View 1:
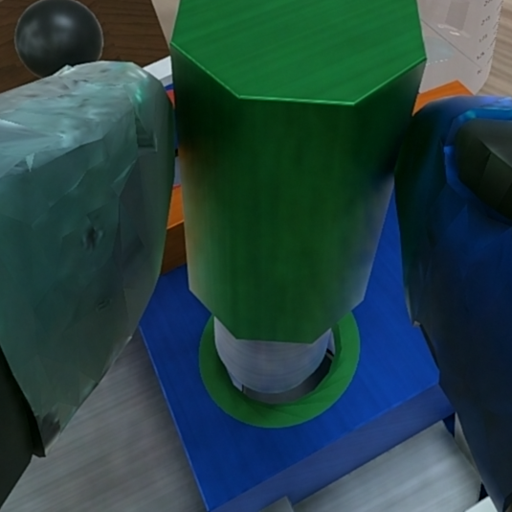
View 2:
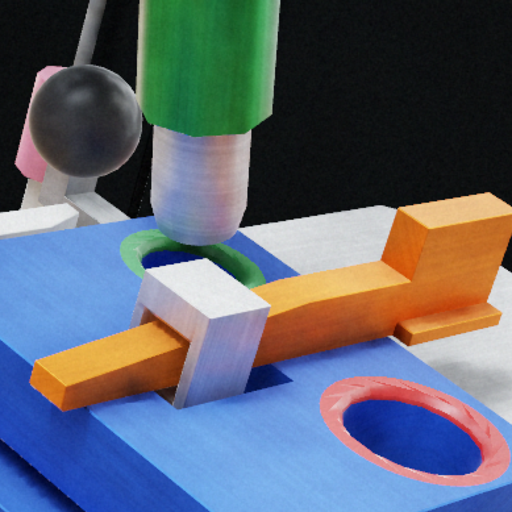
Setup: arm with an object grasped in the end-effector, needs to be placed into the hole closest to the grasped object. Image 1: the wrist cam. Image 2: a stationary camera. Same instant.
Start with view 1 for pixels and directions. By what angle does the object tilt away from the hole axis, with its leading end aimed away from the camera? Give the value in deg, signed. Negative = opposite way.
4
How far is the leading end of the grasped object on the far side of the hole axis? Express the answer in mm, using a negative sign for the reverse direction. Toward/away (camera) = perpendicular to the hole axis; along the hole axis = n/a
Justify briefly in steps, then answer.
View 1: leading end at (270, 349), hole at (278, 345)
View 2: leading end at (197, 226), hole at (193, 266)
Let g be the gap along the axis, d the offset away from view 1's camera, and s the offset to the right in view 1
s ≈ -1.4 mm
In view 1 it looks -0.1 mm out along the axis: 0.48 g + 0.88 d + 0.01 s = -0.1
In view 2 it looks 7.0 mm out along the axis: 0.9 g - 0.31 d - 0.29 s = 7.0
Solving: g = 6.1 mm, d = -3.4 mm
=> -3.4
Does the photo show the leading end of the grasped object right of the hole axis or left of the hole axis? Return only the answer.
Left
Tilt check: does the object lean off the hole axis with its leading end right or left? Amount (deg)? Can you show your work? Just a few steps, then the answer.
Leading end at (270, 349)
50 mm back along its center line: (289, 122)
If it were straight, that would be at (185, 127)
The difference has a component of 98.9 px right
At about 9.61 px/mm, that's 98.9 / 9.61 = 10.3 mm
Its tail end leans asin(10.3 / 50) = 12° that way, so its leading end points left
=> Left, 12°
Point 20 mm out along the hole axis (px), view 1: (254, 280)
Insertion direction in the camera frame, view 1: [0.18, 0.67, 0.72]
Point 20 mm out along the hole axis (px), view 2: (222, 167)
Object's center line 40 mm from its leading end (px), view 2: (208, 20)
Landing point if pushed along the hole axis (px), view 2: (188, 256)
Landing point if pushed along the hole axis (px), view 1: (276, 366)
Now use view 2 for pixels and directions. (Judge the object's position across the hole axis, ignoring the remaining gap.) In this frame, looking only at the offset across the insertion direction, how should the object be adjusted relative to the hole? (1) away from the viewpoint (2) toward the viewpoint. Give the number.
2
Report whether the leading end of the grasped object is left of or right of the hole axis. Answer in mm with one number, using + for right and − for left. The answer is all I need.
-1.3
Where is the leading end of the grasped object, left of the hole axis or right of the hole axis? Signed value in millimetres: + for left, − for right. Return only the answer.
1.3
